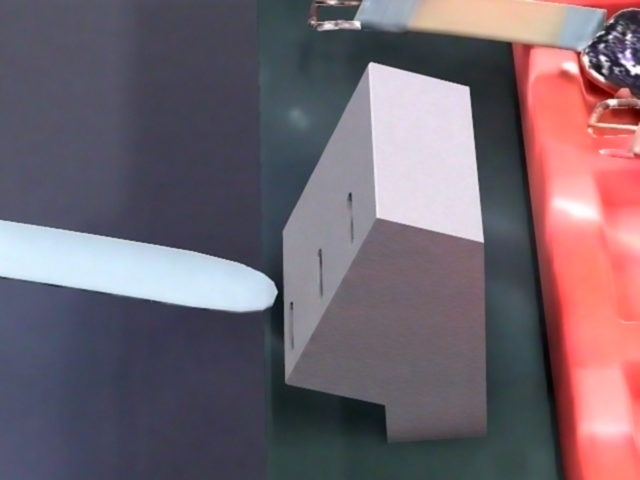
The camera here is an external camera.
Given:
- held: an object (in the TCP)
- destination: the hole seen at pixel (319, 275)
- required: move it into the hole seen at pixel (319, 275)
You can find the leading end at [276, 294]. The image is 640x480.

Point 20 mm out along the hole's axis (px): [252, 260]
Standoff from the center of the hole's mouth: 13.0 mm
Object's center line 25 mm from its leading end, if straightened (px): [190, 275]
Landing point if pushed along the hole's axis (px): [320, 304]

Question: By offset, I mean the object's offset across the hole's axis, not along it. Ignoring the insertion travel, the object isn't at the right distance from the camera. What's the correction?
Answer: Move it farther from the camera.

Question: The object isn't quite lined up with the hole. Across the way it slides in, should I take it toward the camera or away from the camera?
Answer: away

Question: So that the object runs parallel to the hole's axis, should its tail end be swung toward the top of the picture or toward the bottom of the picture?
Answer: Up

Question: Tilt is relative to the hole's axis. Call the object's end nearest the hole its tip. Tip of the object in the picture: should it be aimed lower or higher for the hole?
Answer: lower

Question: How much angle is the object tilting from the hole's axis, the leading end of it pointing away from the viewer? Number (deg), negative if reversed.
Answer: -3

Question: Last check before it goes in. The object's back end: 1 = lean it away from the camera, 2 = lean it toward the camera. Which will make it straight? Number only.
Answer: 2
